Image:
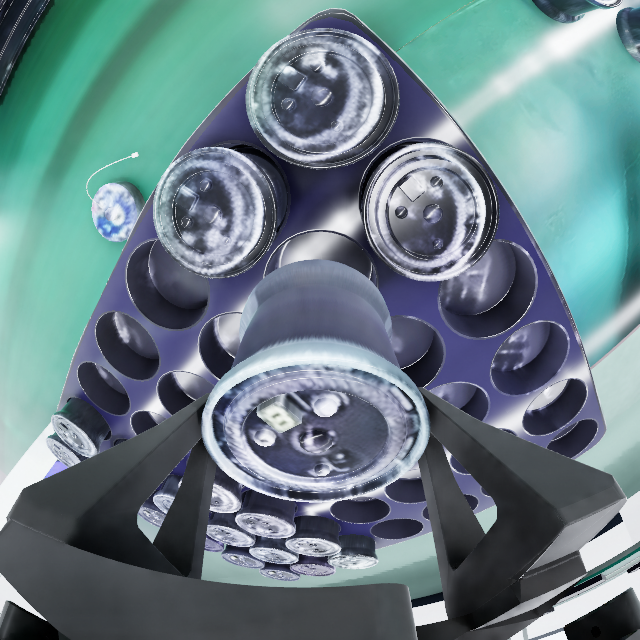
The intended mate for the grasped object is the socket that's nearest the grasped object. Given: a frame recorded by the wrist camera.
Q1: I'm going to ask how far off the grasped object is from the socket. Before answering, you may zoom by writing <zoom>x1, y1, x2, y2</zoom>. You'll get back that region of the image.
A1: <zoom>150, 170, 490, 510</zoom>
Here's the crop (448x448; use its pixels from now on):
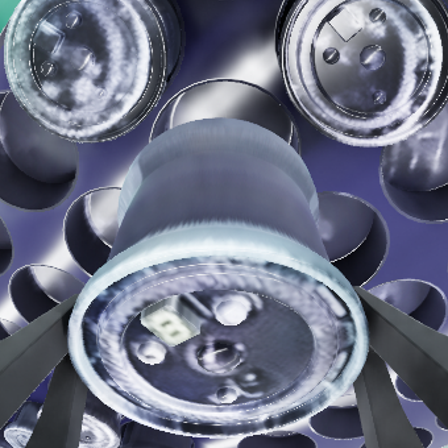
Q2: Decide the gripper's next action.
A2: Swing the grasped object's tail end 5.4° to the left, pivoting on its leading end. Move the grasped object 2 mm to the left and 5 mm away from the viewer. Then guide it straight in.
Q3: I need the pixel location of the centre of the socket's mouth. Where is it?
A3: x=224, y=153
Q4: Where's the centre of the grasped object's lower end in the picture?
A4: x=218, y=207
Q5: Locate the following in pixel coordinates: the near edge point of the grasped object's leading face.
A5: x=236, y=117
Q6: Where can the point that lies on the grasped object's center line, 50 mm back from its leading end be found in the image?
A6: x=218, y=303
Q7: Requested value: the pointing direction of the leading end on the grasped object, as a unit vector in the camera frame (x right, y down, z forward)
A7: [-0.01, -0.50, 0.86]
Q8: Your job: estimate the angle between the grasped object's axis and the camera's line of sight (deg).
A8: 31.5°
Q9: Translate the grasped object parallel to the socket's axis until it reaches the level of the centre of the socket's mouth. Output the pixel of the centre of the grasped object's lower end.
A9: x=229, y=145
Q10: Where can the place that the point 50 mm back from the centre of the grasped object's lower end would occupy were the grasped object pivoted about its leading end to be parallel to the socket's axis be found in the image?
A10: x=201, y=301
